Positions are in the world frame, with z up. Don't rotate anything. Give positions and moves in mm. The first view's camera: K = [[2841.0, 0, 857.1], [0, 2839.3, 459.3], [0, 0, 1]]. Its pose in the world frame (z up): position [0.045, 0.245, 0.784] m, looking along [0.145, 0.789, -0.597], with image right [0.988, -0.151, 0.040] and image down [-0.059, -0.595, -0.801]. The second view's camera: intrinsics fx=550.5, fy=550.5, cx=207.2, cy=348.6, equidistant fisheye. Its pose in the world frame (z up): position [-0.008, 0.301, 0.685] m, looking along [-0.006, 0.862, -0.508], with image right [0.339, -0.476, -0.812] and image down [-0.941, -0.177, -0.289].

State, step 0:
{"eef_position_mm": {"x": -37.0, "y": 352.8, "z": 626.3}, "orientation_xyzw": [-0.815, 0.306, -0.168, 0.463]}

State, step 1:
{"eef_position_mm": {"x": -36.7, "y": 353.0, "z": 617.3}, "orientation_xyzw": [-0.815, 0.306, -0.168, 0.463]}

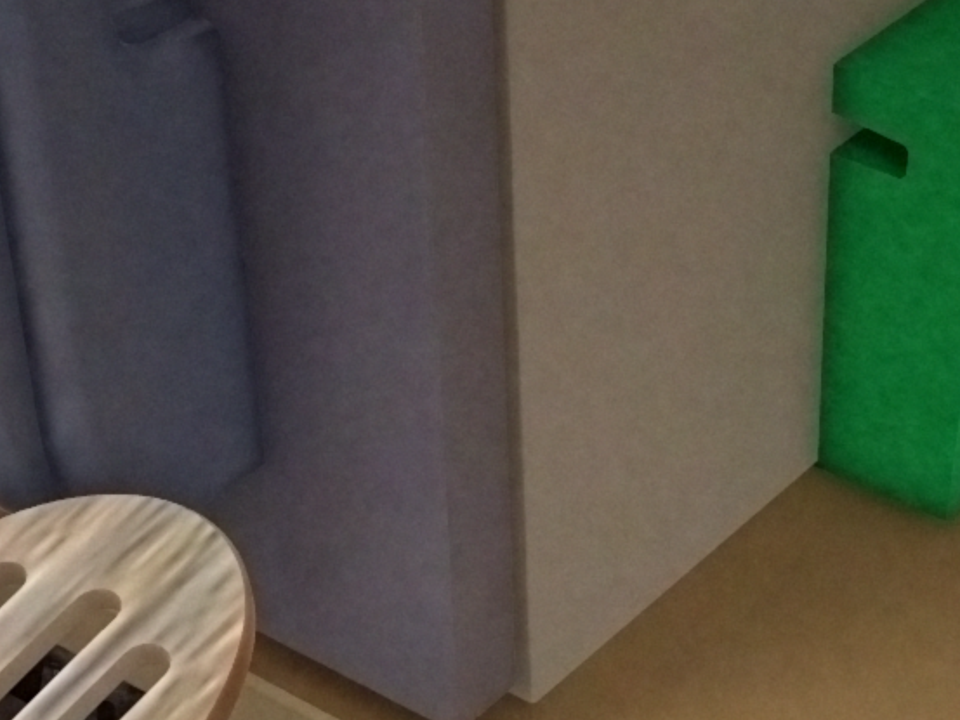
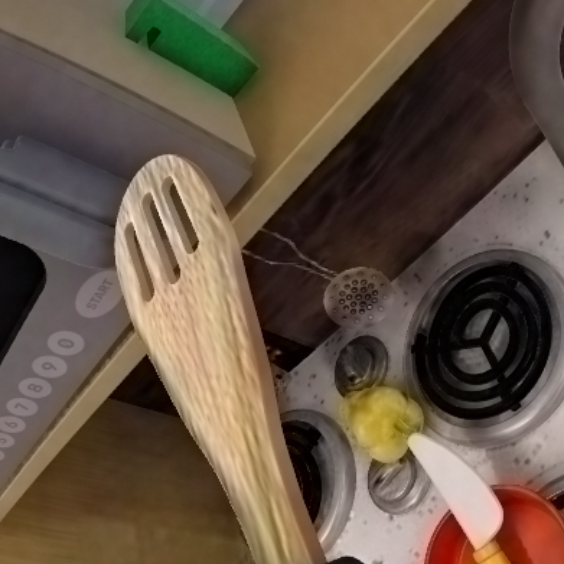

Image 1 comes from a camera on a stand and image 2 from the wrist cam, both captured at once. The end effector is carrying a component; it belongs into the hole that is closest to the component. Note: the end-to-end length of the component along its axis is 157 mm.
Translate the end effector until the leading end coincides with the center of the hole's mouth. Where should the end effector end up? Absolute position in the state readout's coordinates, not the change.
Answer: {"x": 15.4, "y": 411.4, "z": 618.8}
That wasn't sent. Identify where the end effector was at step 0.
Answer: {"x": -37.0, "y": 352.8, "z": 626.3}
